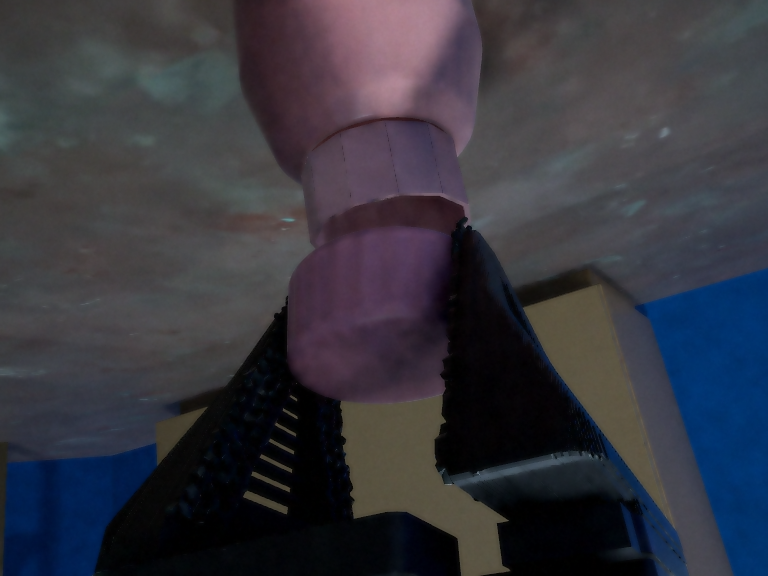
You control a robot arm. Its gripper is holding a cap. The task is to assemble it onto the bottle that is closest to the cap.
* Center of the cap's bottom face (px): (386, 282)
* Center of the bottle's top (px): (391, 232)
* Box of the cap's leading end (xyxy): [290, 222, 481, 328]
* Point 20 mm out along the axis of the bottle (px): (403, 296)
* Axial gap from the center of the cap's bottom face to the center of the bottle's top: 16.9 mm
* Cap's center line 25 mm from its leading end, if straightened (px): (402, 371)
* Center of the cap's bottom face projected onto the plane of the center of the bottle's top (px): (376, 227)
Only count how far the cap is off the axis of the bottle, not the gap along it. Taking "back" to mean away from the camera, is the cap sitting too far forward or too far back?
too far forward
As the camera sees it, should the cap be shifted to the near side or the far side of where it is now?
the far side
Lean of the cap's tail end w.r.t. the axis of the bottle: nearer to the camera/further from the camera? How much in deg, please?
Nearer, 14 degrees
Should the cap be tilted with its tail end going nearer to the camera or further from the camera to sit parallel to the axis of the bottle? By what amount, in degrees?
Further, 14 degrees
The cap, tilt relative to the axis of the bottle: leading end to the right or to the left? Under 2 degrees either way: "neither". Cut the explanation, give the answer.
Right
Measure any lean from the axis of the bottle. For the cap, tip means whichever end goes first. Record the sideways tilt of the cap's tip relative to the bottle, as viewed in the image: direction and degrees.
Right, 4°
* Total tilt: 15 degrees
